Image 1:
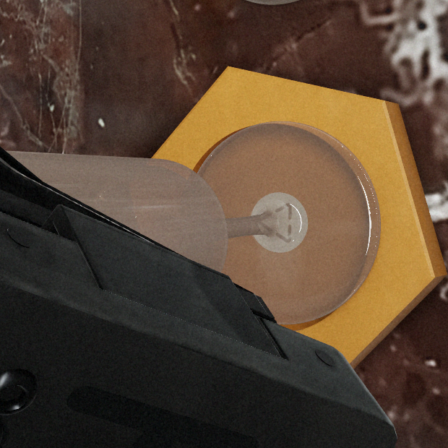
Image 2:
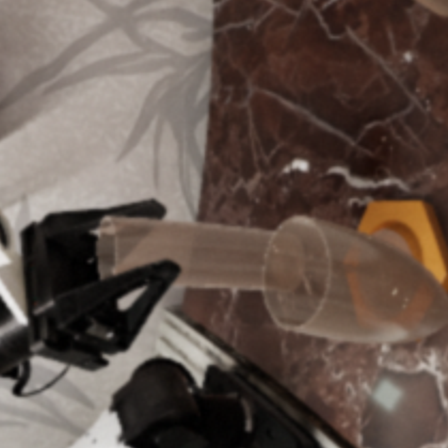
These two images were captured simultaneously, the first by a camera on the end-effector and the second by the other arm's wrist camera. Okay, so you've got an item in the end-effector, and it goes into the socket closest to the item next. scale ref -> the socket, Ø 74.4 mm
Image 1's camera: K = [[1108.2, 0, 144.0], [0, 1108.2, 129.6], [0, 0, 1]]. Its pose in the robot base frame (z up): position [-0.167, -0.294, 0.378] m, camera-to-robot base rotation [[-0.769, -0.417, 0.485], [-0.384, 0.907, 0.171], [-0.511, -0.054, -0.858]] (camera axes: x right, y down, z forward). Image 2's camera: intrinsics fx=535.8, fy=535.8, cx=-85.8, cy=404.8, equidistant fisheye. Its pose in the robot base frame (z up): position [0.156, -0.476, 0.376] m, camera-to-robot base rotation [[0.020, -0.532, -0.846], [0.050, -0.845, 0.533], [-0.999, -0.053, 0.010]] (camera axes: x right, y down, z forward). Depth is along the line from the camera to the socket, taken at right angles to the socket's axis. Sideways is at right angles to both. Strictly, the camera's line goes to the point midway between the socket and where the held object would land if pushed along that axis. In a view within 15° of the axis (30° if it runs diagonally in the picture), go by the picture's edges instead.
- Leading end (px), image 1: (280, 222)
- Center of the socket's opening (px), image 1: (268, 227)
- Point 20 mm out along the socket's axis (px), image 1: (244, 229)
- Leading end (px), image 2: (385, 274)
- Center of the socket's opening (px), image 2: (390, 266)
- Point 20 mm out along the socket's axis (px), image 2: (375, 261)
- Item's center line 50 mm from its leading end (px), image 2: (342, 268)
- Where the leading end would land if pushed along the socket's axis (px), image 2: (389, 275)
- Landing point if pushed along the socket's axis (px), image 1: (286, 221)
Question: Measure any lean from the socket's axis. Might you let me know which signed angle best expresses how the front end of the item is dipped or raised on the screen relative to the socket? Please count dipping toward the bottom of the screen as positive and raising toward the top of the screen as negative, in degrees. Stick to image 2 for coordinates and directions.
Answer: -5°
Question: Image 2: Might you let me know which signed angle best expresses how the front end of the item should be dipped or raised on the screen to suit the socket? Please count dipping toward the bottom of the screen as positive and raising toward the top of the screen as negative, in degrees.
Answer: +5°
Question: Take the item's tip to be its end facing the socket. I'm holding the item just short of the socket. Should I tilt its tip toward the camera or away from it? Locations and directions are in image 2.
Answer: Away from the camera.
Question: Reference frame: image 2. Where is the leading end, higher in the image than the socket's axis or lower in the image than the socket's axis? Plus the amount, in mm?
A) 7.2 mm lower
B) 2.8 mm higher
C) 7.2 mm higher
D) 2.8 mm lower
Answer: A
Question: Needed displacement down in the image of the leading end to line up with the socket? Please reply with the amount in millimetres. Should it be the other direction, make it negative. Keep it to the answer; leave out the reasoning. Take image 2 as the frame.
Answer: -7.2
